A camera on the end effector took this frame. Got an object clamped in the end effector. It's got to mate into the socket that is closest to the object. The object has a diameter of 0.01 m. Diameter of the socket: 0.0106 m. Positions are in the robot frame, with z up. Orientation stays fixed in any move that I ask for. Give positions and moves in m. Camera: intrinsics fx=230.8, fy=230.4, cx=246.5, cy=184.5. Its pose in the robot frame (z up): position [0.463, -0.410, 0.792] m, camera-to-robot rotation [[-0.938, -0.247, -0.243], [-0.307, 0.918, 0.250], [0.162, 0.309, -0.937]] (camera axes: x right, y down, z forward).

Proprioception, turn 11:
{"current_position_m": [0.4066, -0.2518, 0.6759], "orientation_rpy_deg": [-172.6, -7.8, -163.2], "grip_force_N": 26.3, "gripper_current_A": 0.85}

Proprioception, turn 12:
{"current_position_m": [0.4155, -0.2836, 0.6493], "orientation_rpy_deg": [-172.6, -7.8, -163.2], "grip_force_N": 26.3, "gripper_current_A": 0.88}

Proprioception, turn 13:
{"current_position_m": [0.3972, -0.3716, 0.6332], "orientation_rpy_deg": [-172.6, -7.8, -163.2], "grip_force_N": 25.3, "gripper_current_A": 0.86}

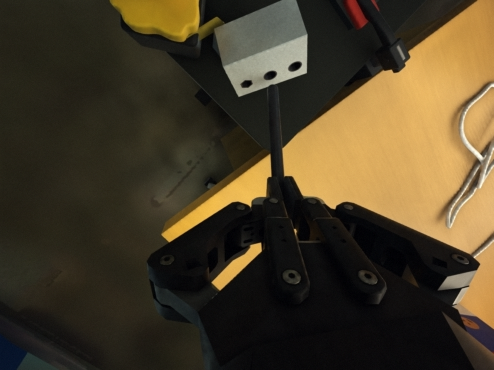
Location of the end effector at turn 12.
[0.4155, -0.2836, 0.6493]
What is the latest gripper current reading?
0.86 A
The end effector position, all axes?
[0.3972, -0.3716, 0.6332]
